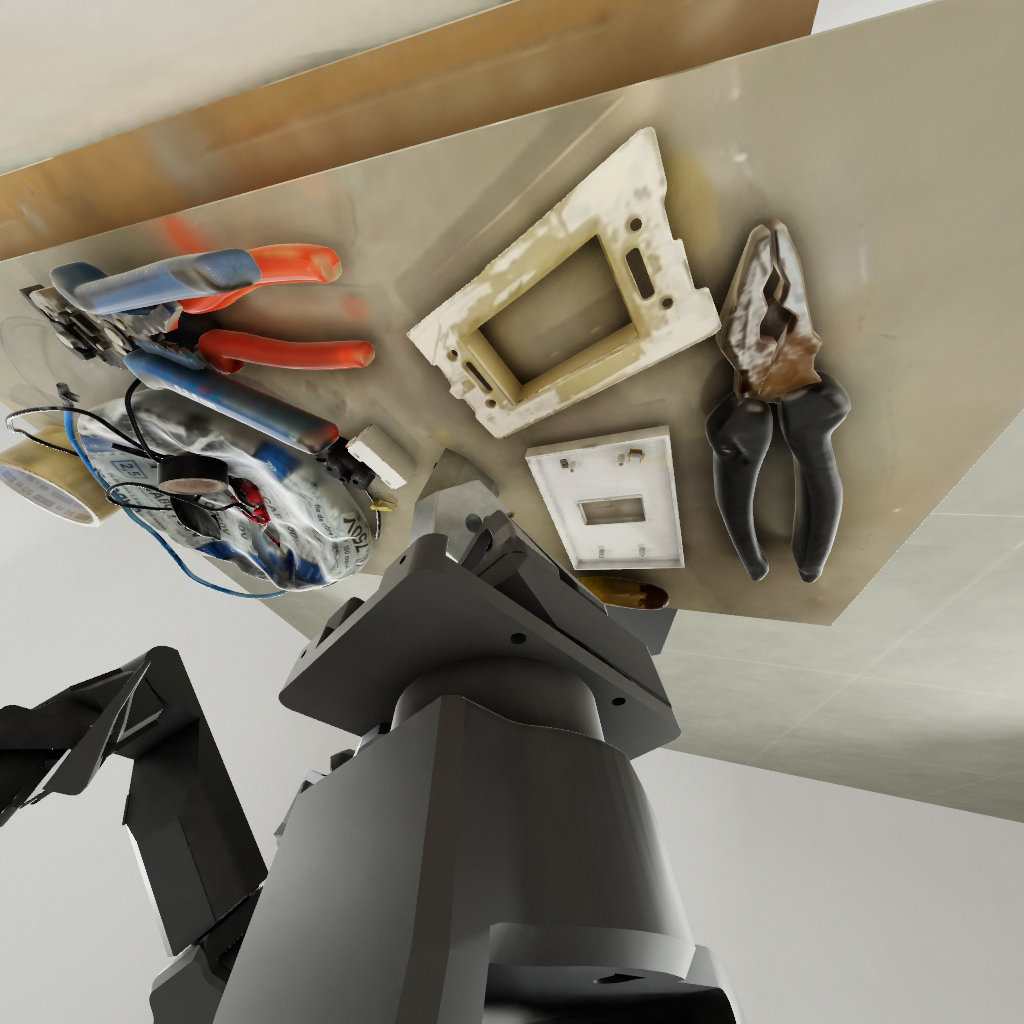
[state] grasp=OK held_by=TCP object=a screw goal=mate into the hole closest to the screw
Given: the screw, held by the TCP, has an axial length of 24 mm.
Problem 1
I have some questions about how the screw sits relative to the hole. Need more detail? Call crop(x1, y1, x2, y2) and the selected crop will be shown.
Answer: crop(440, 480, 540, 580)
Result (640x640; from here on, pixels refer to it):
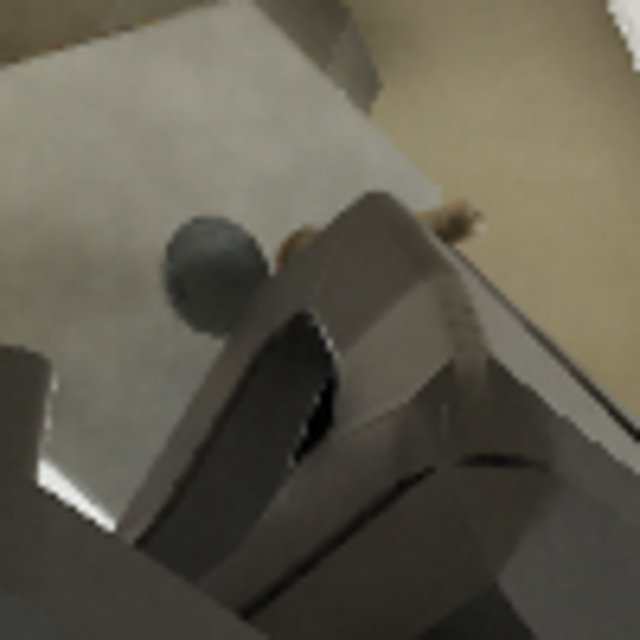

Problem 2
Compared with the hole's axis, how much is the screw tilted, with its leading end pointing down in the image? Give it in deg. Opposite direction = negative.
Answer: -1

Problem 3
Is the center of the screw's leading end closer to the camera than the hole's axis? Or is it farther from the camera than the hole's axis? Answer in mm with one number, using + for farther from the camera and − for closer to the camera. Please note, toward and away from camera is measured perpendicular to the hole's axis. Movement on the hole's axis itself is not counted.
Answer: +2.3

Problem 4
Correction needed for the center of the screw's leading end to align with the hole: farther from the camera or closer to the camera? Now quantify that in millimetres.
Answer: Closer, 2.3 mm

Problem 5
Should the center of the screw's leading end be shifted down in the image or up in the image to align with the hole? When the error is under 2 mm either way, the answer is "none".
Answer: none
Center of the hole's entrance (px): (216, 276)
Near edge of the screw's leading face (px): (271, 277)
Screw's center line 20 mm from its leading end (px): (441, 226)
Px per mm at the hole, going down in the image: 11.6
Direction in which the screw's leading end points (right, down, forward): [-0.59, 0.18, 0.79]
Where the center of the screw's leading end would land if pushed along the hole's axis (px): (244, 286)
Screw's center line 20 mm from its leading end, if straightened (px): (439, 223)
